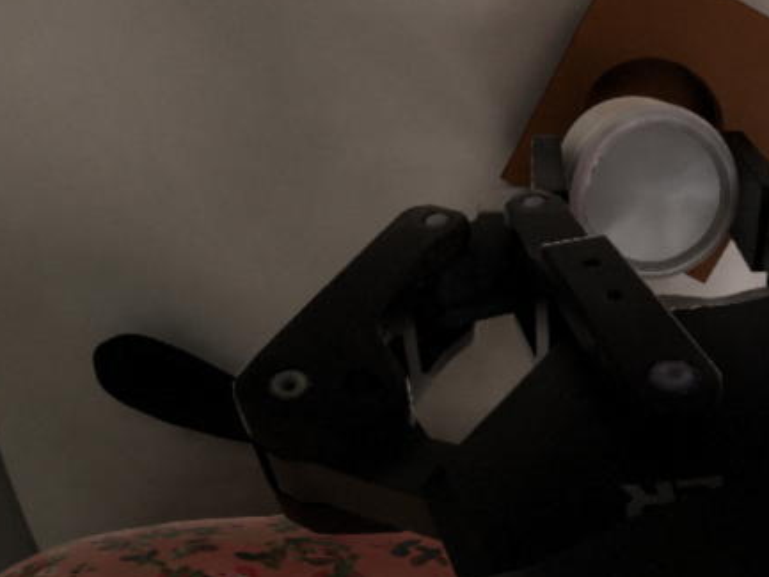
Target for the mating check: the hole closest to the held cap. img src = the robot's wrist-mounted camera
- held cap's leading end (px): (633, 177)
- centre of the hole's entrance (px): (650, 132)
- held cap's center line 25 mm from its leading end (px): (649, 198)
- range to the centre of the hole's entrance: 19.9 cm

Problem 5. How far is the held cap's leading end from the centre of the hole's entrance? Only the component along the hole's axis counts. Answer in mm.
Unclear when looking along the axis: roughly 13 to 34 mm. A look from the side would help.
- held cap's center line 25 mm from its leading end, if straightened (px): (638, 197)
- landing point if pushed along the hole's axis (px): (630, 163)

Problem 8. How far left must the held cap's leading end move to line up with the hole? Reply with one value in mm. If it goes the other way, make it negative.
-6.1

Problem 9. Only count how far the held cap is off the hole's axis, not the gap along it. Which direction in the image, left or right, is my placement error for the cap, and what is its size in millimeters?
Left, 6.1 mm

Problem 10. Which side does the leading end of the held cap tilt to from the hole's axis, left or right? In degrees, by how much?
left, 6°

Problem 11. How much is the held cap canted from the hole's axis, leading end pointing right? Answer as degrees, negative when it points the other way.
-6

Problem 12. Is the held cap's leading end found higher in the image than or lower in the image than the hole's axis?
lower

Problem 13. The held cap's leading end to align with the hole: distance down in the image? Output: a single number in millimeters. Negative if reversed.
-9.7
